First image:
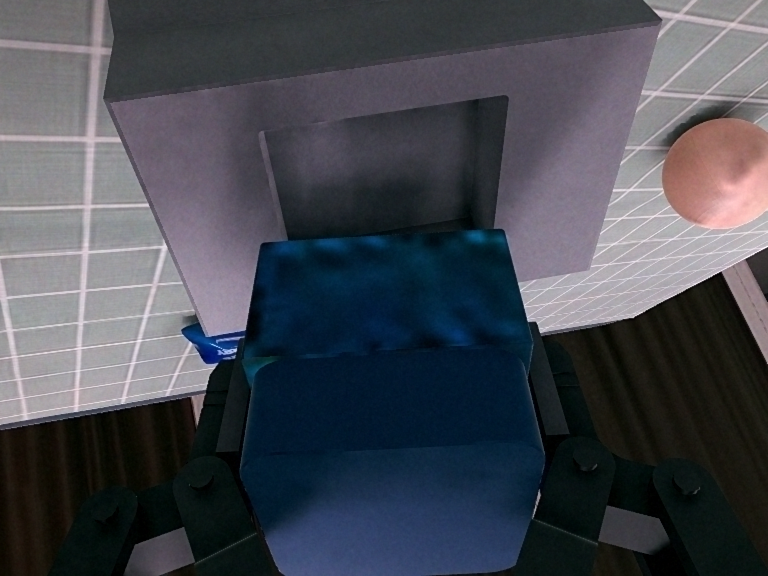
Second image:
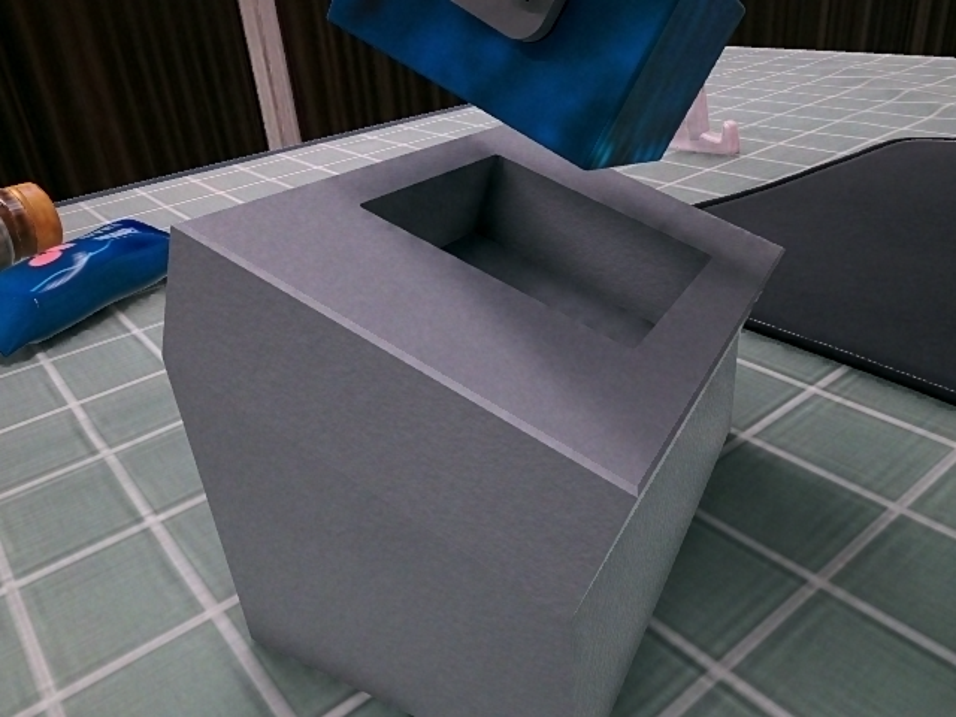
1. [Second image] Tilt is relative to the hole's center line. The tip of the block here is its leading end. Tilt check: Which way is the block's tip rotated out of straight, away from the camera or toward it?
The tip is rotated 6.5° toward the camera.
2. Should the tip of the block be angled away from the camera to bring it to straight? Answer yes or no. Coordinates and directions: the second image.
yes
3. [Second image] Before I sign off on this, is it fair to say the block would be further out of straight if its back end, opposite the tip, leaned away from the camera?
Yes
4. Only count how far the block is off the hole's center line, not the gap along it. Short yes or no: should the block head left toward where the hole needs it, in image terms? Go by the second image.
No
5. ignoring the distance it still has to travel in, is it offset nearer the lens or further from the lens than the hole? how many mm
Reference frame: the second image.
further from the lens, 12.9 mm
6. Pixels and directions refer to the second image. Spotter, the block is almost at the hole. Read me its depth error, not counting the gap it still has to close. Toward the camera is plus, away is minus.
-12.9 mm
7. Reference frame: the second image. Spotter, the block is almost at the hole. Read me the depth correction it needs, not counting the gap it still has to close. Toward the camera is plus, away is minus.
+12.9 mm
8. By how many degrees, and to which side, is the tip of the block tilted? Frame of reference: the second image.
7.9° to the left
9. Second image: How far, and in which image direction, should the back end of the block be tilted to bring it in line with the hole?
7.9° to the left
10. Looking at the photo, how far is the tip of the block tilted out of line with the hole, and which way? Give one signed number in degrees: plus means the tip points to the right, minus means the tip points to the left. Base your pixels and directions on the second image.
-7.9°
